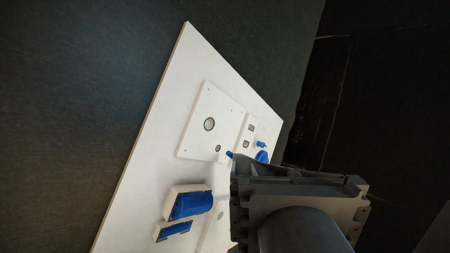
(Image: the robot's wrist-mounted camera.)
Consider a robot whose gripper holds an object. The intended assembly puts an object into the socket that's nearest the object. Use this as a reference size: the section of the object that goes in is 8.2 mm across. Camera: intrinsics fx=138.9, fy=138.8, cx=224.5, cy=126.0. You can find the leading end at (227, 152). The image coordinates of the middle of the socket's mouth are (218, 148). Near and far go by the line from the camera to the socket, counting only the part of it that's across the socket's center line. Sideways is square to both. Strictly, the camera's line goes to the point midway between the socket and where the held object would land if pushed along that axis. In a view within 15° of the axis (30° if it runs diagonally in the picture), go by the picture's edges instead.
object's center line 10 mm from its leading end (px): (231, 155)
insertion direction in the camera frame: [-0.72, -0.21, 0.66]
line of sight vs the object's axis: 45°
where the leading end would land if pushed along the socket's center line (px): (218, 148)
